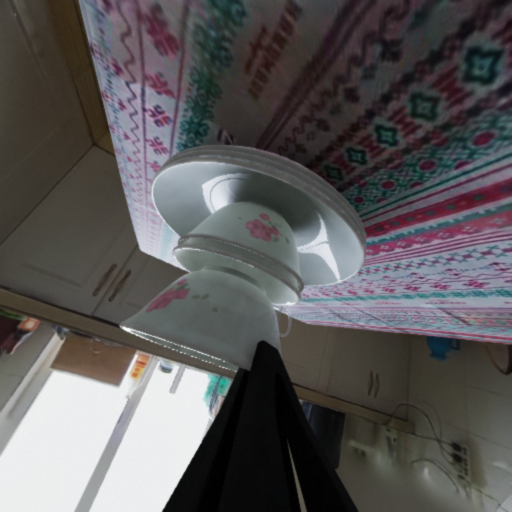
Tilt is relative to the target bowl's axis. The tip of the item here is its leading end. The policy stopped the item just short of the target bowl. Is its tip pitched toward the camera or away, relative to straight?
Its tip is pitched away from the camera.

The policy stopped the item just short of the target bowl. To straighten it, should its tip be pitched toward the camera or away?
Its tip should be pitched toward the camera.

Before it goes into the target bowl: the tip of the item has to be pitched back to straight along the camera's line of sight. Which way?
Toward the lens
